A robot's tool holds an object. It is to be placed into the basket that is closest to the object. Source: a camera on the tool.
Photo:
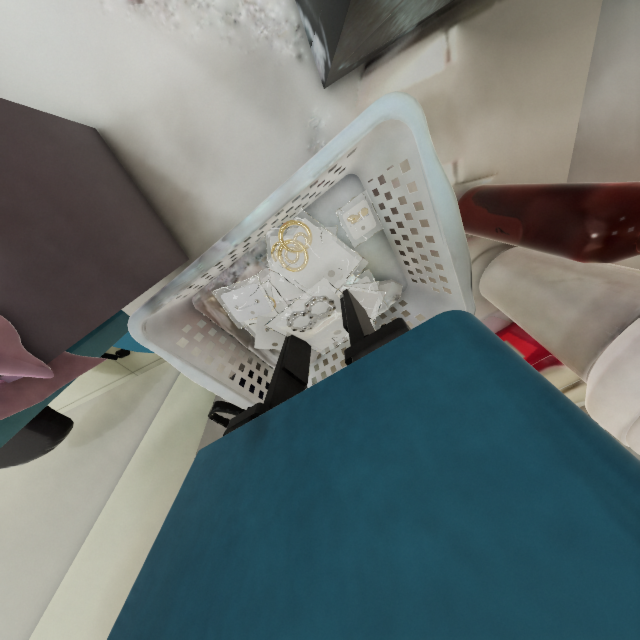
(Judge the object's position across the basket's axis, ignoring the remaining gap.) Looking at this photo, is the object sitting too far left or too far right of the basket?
It's sitting too far right.
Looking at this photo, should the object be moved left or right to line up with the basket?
It should be moved left.
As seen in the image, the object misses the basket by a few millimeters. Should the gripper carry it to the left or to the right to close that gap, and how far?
To the left, 2.4 mm
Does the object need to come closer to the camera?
No.
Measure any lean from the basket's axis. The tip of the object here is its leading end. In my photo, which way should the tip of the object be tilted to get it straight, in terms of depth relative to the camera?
Away from the camera
